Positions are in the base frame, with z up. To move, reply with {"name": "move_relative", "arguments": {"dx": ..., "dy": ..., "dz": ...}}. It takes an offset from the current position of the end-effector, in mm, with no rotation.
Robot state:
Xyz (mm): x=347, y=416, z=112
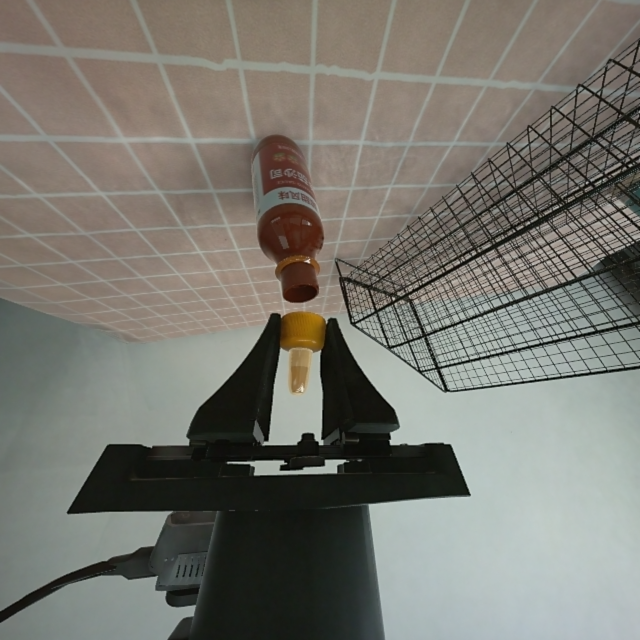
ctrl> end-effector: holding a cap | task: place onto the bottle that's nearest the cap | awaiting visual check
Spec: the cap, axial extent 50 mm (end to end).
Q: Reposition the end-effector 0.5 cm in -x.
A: {"name": "move_relative", "arguments": {"dx": -5, "dy": 0, "dz": 0}}
